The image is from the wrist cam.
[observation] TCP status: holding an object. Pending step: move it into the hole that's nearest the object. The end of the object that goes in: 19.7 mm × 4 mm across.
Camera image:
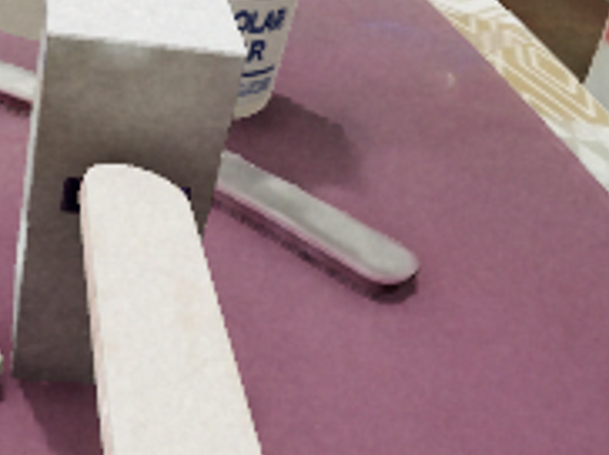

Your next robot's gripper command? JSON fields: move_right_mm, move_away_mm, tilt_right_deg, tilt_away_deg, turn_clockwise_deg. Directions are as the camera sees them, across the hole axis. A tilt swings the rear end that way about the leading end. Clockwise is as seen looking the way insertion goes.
{"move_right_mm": -1.3, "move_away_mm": 12.1, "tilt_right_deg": -2, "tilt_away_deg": 6, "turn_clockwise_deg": -10}
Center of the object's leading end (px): (130, 175)
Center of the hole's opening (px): (125, 199)
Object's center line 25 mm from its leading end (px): (143, 247)
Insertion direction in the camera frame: [-0.12, -0.58, 0.81]
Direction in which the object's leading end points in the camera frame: [-0.14, -0.49, 0.86]
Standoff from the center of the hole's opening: 9.4 mm
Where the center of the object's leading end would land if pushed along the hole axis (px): (126, 148)
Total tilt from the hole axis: 6°
